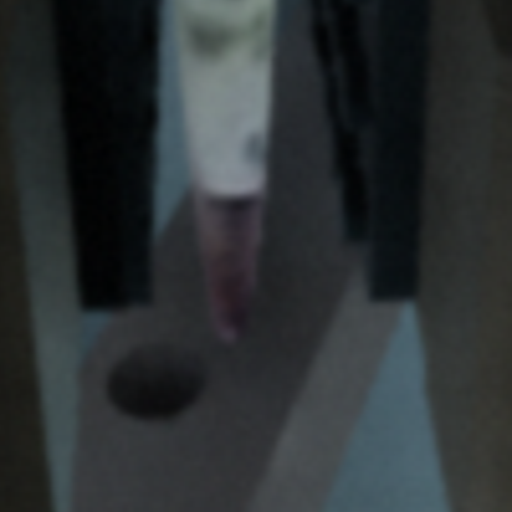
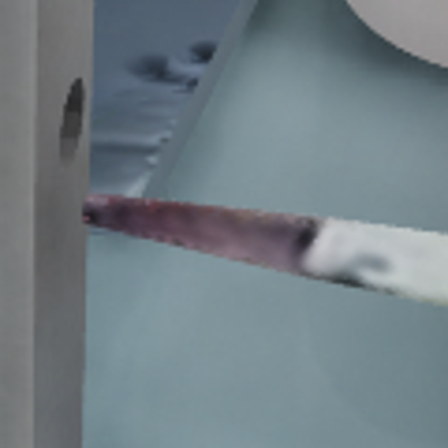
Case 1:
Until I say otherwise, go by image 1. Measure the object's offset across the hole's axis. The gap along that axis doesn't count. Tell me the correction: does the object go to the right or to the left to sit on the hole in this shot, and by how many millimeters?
To the left, 9 millimeters
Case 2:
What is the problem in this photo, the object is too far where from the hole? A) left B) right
B
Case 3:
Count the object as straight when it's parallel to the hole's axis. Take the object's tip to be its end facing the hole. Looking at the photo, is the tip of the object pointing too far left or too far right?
It's pointing too far left.
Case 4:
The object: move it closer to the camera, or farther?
Closer
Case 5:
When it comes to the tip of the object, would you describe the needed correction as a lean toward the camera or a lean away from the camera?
Toward
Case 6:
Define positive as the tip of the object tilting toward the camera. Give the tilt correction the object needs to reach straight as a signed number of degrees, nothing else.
8
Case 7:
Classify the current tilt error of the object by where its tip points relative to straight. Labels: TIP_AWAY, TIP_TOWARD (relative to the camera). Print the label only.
TIP_AWAY
